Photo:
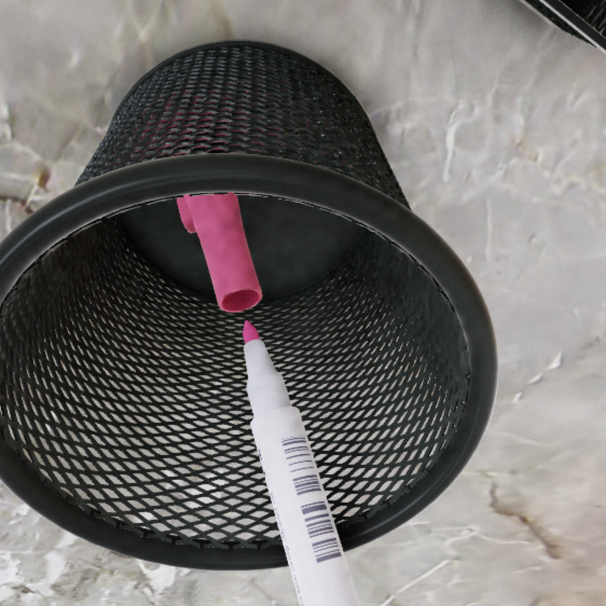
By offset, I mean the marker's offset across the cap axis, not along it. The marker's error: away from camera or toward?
Toward the camera.

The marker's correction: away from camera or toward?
Away from the camera.

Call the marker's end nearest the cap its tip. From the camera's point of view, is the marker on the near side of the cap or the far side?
The near side.
